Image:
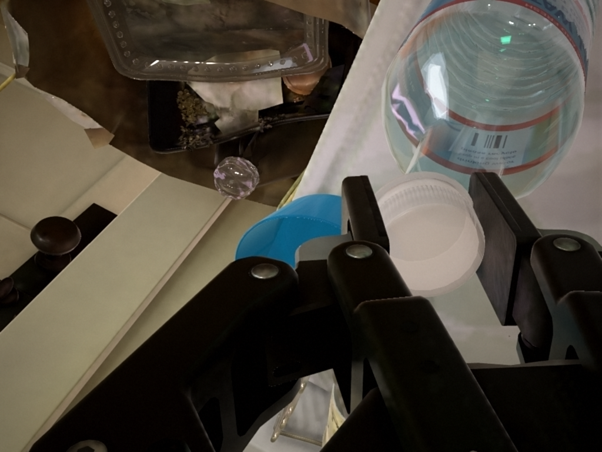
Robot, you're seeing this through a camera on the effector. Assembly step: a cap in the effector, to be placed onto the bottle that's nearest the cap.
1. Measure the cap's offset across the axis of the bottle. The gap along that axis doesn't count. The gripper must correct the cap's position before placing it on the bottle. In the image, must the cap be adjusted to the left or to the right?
To the right
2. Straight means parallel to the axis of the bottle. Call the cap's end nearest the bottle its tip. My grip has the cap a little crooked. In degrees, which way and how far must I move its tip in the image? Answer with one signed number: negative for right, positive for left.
-20°
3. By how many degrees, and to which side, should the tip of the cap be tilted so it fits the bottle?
20° to the right
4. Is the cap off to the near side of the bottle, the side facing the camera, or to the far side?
far
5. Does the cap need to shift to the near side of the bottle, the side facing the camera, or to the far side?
near
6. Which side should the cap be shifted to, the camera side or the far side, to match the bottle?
The camera side, 1.1 mm.
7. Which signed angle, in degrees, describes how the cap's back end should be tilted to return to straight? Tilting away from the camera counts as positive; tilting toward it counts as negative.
+12°
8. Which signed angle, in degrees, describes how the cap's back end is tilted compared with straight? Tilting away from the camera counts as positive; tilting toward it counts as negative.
-12°
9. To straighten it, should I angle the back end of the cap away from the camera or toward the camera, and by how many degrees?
Away from the camera, 12 degrees
